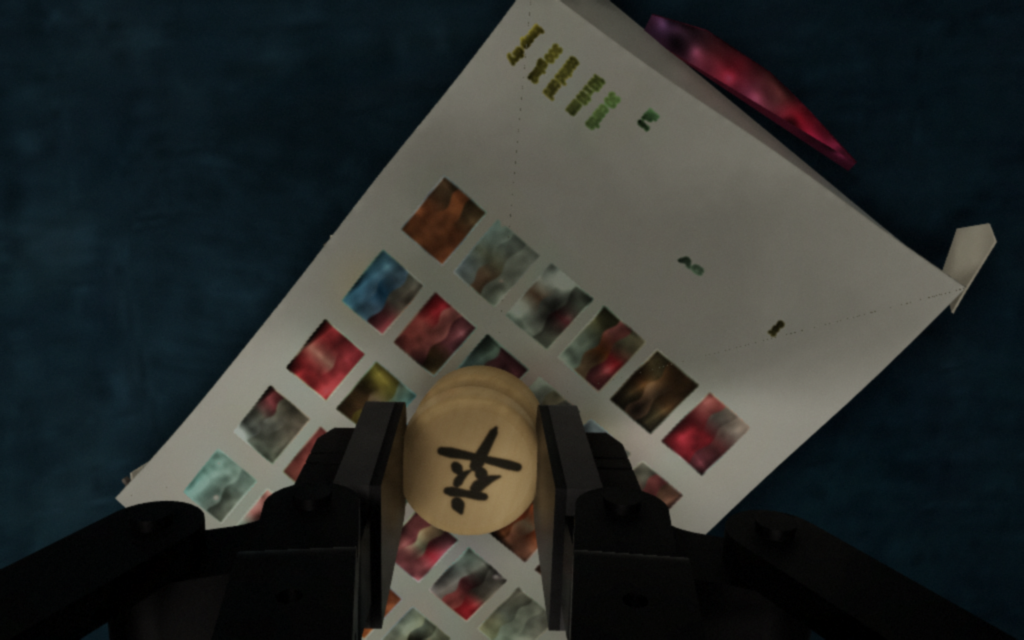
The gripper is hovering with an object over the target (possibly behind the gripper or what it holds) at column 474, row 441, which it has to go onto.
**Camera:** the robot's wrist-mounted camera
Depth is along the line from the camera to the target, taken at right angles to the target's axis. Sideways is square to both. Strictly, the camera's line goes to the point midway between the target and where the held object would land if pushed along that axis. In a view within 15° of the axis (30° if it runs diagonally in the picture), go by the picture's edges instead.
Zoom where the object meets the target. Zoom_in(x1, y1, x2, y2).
zoom_in(360, 320, 580, 540)
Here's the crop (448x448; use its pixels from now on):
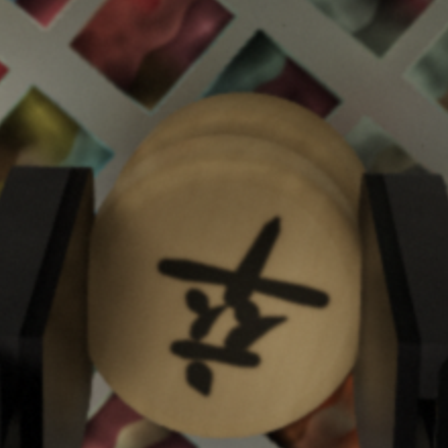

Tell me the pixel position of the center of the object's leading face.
(225, 267)

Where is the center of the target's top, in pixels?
(233, 246)

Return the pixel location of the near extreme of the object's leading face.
(286, 144)

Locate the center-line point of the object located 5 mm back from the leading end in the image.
(225, 285)

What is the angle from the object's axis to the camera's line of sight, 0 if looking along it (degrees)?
19°

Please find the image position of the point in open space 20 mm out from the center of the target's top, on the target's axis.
(189, 331)

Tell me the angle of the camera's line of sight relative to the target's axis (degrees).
23°

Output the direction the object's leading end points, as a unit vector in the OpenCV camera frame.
[-0.03, -0.18, 0.98]

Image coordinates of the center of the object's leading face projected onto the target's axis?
(221, 269)

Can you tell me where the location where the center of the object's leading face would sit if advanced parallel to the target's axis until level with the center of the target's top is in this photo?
(237, 244)

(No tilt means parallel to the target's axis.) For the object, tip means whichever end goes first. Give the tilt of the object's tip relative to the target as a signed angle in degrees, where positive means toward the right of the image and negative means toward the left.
-8°

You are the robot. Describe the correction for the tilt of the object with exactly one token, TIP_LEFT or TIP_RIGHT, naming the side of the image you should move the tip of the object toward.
TIP_RIGHT

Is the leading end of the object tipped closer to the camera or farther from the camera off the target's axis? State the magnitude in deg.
farther, 7°

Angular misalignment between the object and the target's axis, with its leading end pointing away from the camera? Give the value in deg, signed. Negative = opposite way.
7
